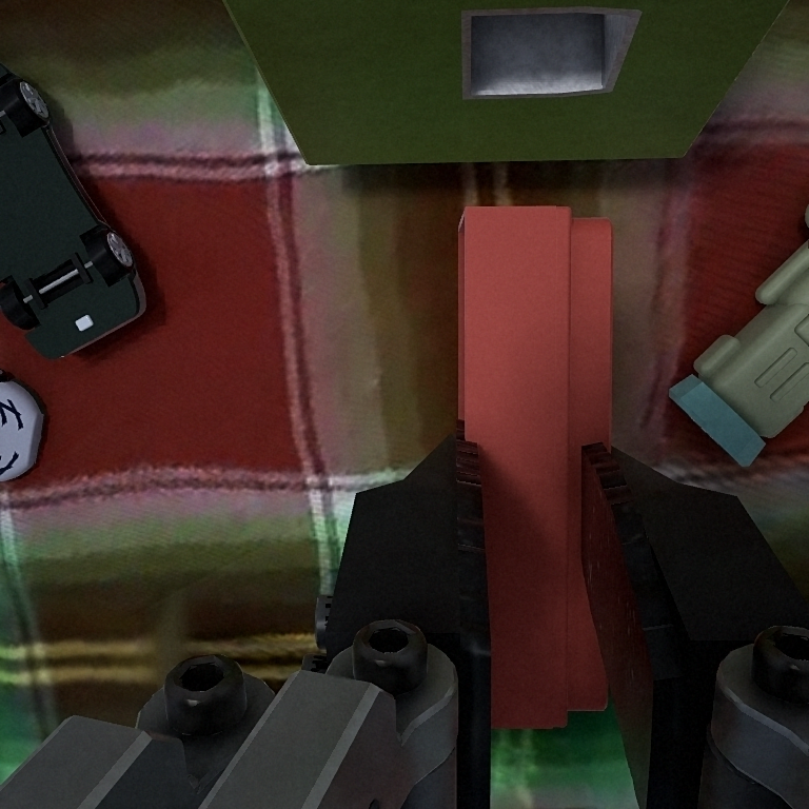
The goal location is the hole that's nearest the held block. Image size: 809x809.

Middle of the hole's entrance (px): [543, 57]
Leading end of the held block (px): [530, 217]
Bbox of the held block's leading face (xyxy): [458, 205, 610, 227]
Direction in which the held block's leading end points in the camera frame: [0.00, -1.00, -0.08]
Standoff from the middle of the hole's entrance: 23 mm
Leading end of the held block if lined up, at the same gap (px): [545, 220]
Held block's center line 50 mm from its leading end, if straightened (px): [533, 589]
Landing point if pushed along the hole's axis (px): [528, 52]

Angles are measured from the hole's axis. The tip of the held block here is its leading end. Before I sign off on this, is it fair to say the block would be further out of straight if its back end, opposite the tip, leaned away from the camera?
Yes

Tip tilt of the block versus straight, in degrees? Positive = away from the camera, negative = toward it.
-9°

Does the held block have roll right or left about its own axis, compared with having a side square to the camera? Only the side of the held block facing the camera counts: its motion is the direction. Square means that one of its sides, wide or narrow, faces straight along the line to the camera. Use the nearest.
Right

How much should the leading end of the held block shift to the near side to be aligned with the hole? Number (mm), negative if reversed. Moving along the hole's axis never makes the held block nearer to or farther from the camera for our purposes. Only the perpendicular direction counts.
-2

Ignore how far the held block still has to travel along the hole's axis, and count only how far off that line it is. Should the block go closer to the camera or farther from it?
Farther

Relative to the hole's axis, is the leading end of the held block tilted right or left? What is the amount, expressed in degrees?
Right, 1°

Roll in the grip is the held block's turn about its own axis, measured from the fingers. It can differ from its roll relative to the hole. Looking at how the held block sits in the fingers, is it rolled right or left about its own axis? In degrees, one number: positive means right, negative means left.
2

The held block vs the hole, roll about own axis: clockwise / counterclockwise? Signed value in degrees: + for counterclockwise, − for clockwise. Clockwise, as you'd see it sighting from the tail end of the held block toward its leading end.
-3
